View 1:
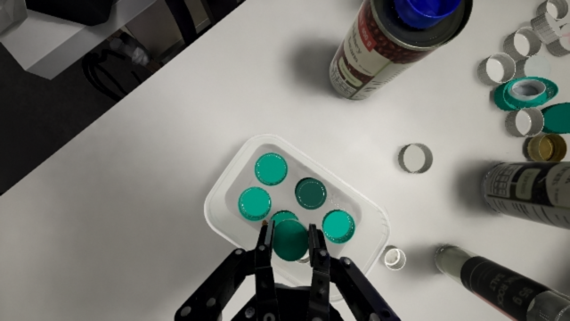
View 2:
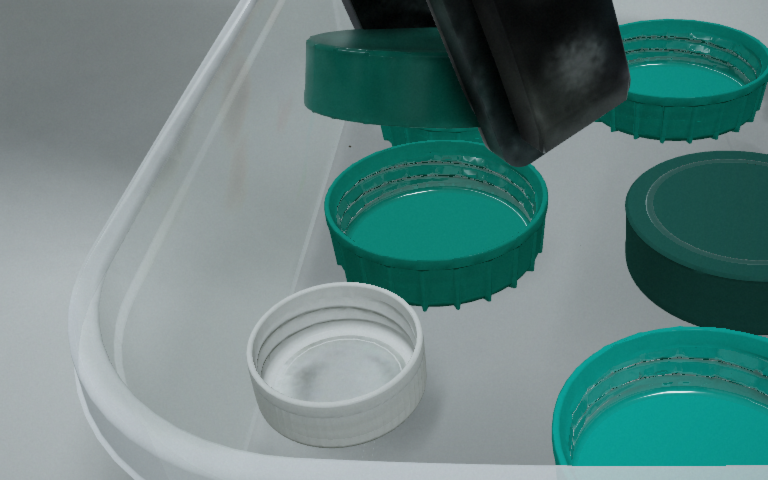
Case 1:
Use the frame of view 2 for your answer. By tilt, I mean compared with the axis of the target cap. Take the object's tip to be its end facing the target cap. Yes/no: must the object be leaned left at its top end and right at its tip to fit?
yes
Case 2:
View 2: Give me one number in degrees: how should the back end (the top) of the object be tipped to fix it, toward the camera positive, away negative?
+18°
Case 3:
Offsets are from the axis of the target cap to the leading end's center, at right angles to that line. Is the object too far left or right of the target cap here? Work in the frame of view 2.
right
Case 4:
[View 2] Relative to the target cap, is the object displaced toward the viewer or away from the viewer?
Toward the viewer
